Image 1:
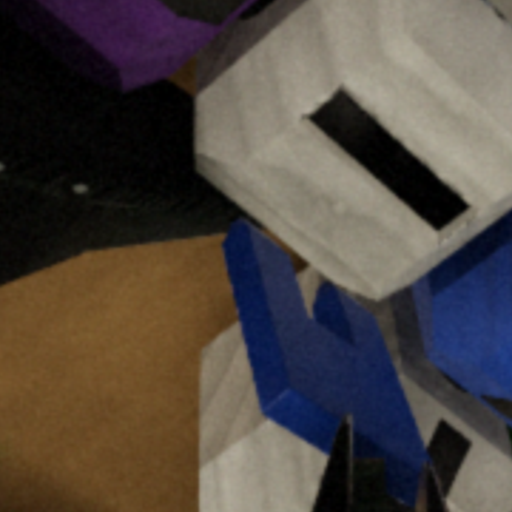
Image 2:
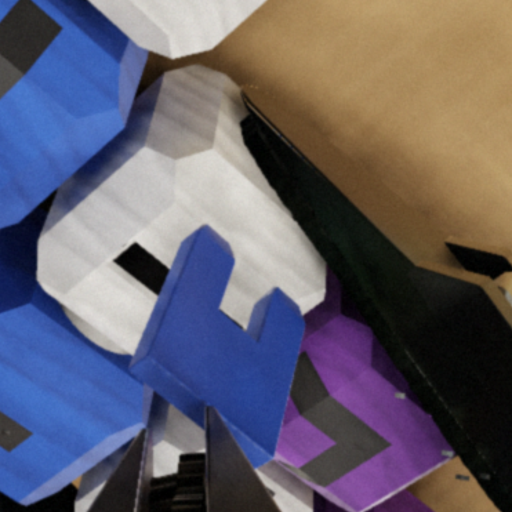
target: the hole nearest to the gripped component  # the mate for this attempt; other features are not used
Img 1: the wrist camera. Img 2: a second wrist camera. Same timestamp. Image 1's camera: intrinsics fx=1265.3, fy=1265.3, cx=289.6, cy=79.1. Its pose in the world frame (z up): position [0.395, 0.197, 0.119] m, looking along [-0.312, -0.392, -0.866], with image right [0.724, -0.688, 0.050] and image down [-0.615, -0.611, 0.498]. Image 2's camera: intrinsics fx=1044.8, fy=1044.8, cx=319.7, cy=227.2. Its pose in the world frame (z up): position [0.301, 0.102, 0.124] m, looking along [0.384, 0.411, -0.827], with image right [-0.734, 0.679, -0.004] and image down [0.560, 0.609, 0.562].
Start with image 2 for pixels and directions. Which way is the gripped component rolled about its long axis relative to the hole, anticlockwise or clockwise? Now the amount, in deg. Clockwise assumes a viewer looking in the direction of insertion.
Anticlockwise, 1°

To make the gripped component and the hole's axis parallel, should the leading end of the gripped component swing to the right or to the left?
Left

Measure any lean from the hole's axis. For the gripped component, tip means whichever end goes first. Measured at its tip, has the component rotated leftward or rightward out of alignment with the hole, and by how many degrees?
Rightward, 8°

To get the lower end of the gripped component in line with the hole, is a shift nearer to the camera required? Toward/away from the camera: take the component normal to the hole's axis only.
No

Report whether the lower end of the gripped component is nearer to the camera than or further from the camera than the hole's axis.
Nearer

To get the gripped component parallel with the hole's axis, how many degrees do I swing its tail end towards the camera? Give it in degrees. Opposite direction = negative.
3
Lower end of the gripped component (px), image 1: (293, 262)
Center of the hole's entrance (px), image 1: (391, 166)
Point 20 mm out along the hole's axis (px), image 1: (425, 322)
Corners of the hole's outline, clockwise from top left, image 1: (307, 121), (342, 92), (471, 209), (437, 235)
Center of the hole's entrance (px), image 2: (179, 297)
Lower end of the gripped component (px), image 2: (250, 267)
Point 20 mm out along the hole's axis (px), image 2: (155, 423)
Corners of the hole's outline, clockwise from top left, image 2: (112, 263), (135, 244), (243, 330), (220, 347)
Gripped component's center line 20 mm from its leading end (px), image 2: (207, 398)
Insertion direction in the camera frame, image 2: [0.00, -0.56, 0.83]
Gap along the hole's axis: 3.6 mm
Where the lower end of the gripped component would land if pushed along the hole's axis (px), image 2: (252, 247)
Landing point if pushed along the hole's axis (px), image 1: (291, 237)
